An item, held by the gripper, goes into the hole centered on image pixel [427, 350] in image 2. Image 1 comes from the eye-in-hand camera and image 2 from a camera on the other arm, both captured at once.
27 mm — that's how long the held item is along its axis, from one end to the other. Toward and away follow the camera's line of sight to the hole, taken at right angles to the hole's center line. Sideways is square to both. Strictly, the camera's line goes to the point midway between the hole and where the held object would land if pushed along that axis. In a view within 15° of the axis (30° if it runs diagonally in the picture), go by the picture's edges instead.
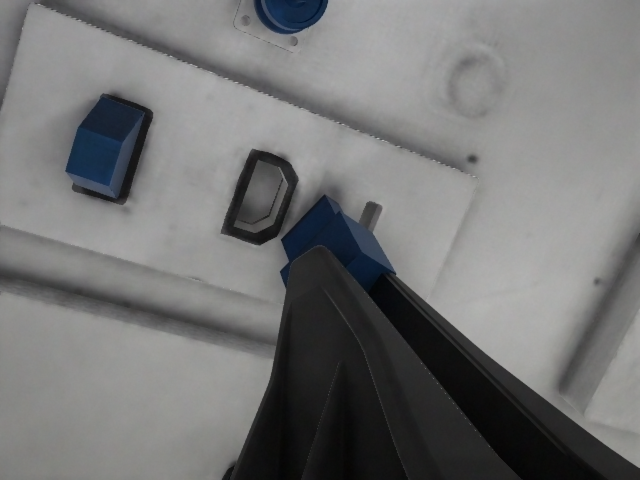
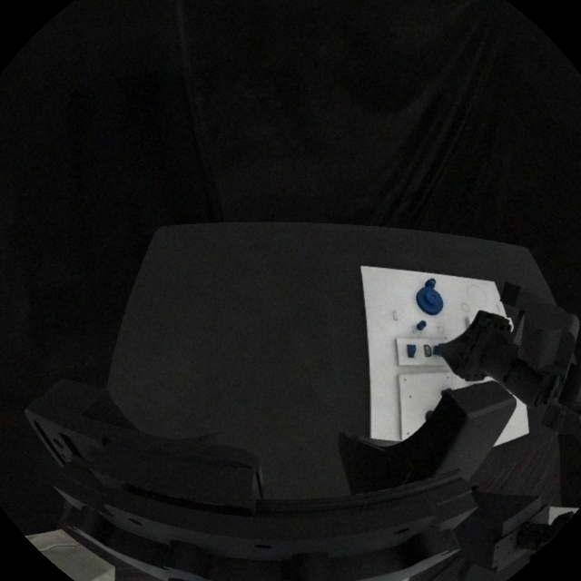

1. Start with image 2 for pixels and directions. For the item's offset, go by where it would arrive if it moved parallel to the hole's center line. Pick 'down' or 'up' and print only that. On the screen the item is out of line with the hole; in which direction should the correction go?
up

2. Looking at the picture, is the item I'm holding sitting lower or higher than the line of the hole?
lower

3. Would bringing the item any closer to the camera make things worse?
No

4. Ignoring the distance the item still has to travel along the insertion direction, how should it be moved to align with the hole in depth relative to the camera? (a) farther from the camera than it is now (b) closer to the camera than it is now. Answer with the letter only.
b

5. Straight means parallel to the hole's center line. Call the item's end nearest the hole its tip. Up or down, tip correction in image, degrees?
Down 21°
